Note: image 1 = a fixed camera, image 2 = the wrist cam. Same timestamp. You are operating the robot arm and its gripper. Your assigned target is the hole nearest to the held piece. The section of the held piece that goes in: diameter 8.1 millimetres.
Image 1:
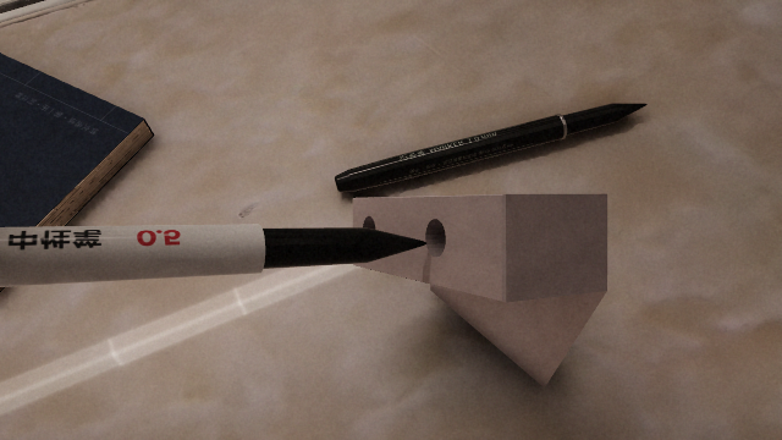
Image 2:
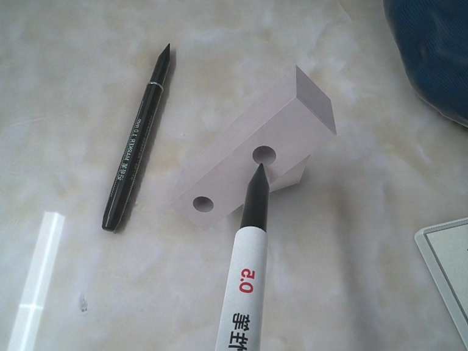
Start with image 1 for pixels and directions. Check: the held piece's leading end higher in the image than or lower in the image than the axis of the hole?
Lower
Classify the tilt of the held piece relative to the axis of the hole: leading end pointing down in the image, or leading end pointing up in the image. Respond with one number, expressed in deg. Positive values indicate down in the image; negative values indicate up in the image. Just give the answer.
+1
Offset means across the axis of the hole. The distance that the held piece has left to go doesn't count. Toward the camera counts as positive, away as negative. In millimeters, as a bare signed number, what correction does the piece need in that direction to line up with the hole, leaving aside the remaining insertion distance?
2.8
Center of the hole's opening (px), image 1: [435, 238]
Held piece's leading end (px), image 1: [426, 243]
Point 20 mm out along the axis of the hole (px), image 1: [356, 241]
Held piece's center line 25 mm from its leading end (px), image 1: [327, 246]
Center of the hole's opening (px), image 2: [264, 155]
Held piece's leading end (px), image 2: [261, 163]
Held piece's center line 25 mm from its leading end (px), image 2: [256, 205]
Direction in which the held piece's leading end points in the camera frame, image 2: [0.13, -0.59, 0.80]
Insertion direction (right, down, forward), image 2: [0.12, -0.60, 0.79]
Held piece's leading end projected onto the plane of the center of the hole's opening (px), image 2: [261, 161]
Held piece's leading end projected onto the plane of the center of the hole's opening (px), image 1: [429, 243]
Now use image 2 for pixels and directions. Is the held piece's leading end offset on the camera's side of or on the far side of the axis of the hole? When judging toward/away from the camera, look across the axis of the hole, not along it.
Far side
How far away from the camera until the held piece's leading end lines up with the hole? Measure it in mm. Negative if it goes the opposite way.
-2.9
